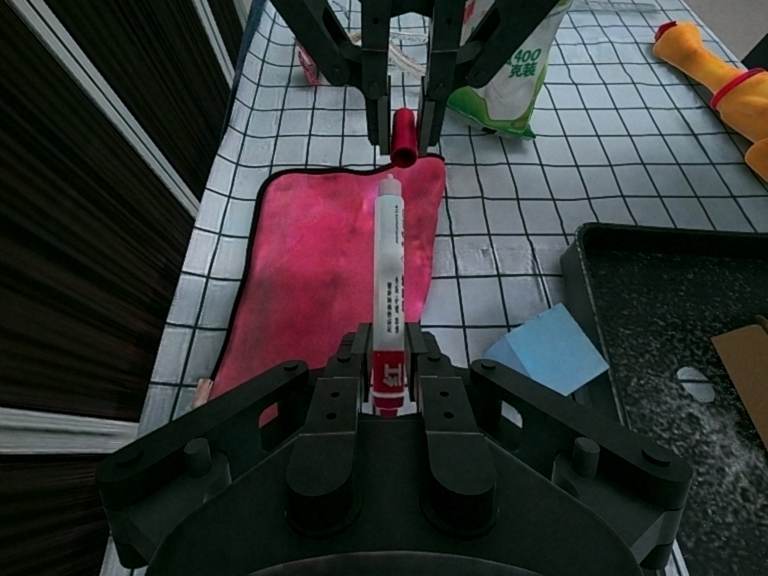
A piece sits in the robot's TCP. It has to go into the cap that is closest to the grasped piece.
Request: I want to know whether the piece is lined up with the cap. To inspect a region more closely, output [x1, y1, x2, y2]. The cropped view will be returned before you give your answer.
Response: [280, 80, 480, 280]
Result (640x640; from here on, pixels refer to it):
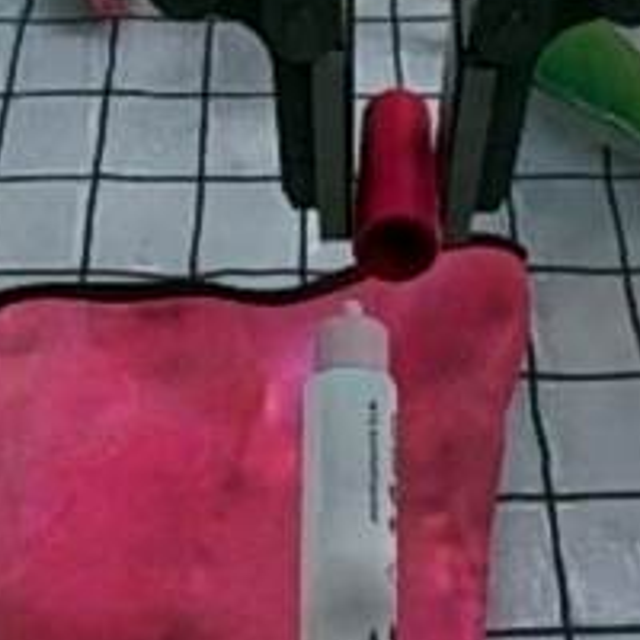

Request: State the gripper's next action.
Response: Swing the piece's tail end 16 deg toward the viewer, pivoting on its leading end. Move the piece 8 mm to the right and 9 mm away from the viewer. Then push it straight in.
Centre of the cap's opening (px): (396, 250)
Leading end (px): (350, 301)
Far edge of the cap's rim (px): (395, 280)
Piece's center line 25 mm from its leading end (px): (349, 442)
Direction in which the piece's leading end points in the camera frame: [0.01, -0.98, 0.17]
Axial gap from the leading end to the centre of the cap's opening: 21 mm
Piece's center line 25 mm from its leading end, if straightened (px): (347, 420)
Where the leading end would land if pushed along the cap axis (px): (352, 211)
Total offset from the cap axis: 12 mm
